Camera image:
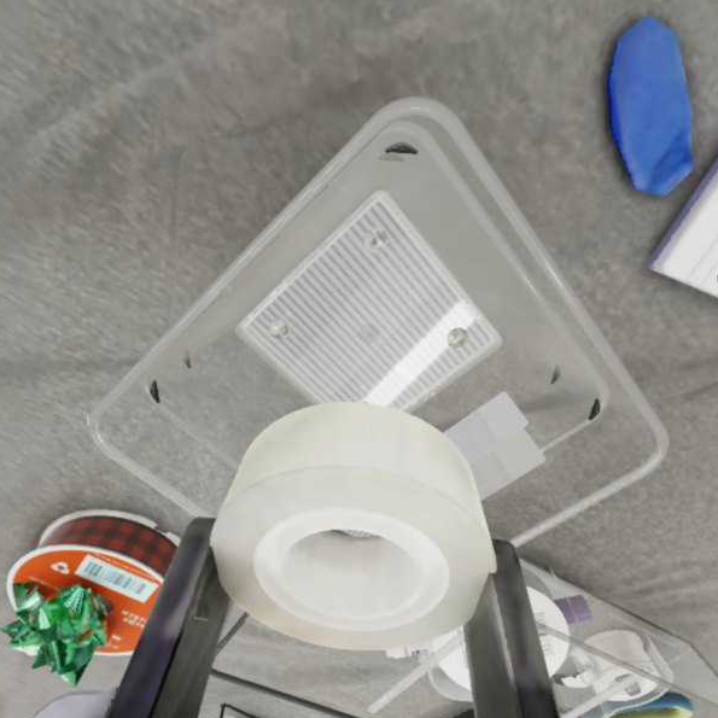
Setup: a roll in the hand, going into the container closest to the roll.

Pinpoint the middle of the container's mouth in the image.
(383,444)

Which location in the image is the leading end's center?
(355,498)

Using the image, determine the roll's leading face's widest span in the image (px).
236 px

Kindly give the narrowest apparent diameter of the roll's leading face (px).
169 px

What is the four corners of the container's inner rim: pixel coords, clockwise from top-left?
(421,87), (672,455), (364,627), (83,432)

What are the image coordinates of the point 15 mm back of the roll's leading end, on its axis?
(350,558)

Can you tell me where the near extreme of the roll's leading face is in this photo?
(344,400)

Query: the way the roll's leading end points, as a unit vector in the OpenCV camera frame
[0.07, -0.48, 0.87]

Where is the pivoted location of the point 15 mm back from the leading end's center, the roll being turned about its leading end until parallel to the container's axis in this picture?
(356,555)

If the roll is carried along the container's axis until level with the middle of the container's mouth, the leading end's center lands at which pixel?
(354,481)

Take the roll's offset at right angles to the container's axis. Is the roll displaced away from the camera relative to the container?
Yes

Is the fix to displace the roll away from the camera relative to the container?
No

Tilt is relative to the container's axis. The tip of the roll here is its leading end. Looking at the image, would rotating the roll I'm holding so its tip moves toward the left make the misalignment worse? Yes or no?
No

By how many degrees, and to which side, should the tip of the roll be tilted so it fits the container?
5° to the left

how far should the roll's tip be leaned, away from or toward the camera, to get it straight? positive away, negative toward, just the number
+4°

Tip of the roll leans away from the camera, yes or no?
No
